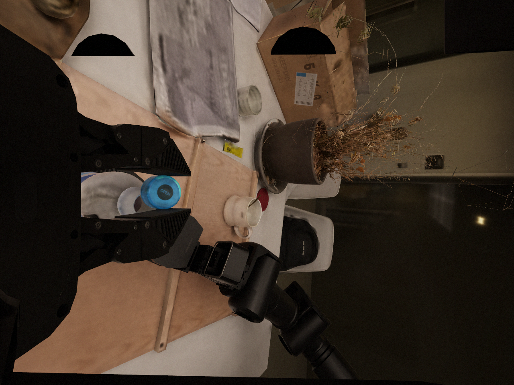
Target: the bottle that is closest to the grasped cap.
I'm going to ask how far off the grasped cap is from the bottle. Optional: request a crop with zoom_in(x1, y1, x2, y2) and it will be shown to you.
zoom_in(100, 150, 200, 250)
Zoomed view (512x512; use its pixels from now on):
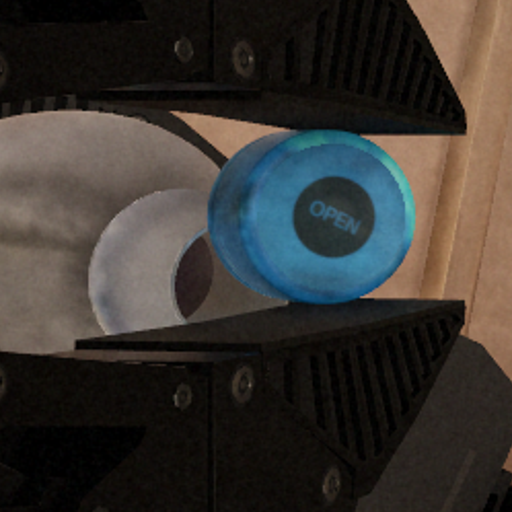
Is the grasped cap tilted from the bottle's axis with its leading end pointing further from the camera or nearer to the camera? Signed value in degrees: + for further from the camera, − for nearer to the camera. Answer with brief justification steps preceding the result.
If it were straight, the grasped cap would be seen about 35° from end-on
It's seen about 20° from end-on
Its tail end leans 35 - 20 = 15° nearer to the camera, so its leading end points further from the camera
So: 15
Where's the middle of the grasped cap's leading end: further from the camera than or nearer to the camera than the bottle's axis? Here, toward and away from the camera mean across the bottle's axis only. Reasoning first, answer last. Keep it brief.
Leading end at x=298, y=215, bottle at x=232, y=282
Gap along the axis ≈ 11.6 mm
Pushed straight on, it lands at x=259, y=212
Its miss has a component of 17.4 px further from the camera
Scale that way ≈ 5.0 px/mm
Offset = 17.4 / 5.0 = 3.5 mm
So: Further
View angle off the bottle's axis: 33°
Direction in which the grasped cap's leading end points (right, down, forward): [-0.69, -0.02, 0.72]
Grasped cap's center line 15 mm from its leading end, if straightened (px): x=352, y=218
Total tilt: 16°
